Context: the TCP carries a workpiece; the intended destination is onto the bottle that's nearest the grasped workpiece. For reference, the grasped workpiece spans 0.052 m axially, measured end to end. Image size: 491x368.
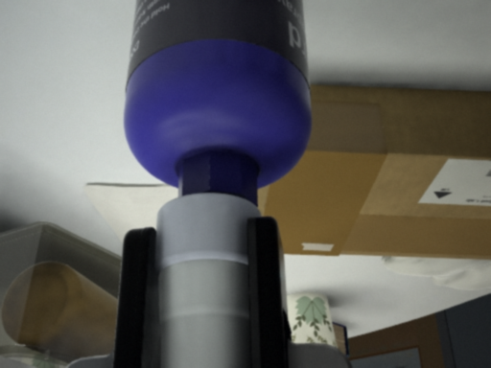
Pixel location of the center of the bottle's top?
(217, 209)

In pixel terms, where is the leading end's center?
(209, 216)

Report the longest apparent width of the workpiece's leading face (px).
104 px

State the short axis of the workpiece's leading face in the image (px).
44 px

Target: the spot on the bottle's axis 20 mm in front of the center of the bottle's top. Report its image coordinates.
(216, 289)

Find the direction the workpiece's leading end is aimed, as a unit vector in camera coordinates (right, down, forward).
[-0.02, -0.88, 0.47]

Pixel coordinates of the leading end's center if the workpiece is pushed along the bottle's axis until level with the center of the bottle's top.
(209, 209)

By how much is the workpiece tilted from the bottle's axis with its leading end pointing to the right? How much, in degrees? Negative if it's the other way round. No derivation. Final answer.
-1

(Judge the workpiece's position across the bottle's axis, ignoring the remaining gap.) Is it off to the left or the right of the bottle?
left

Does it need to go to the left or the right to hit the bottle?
right

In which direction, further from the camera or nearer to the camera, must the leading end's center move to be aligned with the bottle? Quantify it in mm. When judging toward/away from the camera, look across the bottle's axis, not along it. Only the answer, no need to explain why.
further, 0.4 mm

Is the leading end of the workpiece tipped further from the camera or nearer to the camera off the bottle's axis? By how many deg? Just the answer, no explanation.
nearer, 1°
